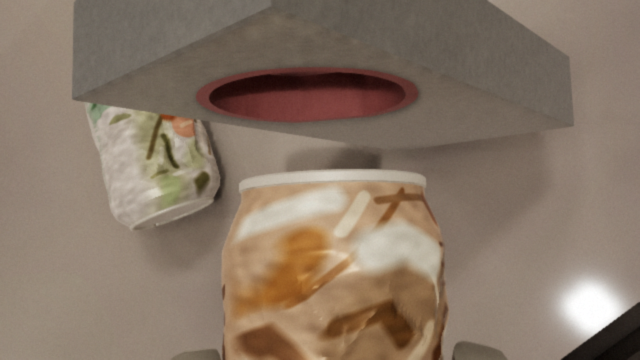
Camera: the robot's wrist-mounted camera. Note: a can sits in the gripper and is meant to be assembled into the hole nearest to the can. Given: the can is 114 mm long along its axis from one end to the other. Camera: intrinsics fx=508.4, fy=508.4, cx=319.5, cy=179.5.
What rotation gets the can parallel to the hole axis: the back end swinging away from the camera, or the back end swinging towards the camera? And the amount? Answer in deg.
away, 1 degree
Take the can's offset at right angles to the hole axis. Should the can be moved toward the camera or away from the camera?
away from the camera
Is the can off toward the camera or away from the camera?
toward the camera
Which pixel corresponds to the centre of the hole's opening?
(308, 100)
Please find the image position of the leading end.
(332, 181)
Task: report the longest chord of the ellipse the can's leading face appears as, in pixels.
186 px
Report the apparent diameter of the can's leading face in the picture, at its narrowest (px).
21 px
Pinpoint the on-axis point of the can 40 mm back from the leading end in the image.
(336, 318)
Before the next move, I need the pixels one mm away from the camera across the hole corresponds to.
0.7
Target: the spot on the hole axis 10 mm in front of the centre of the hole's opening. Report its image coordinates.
(308, 130)
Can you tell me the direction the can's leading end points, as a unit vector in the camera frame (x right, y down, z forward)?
[-0.03, -0.99, 0.11]
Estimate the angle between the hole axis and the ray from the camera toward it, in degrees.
76 degrees
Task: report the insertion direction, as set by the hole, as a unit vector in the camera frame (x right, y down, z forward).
[-0.03, -1.00, 0.09]
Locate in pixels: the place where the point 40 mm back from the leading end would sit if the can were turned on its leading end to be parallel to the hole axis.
(335, 318)
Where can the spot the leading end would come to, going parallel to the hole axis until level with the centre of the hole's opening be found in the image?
(329, 87)
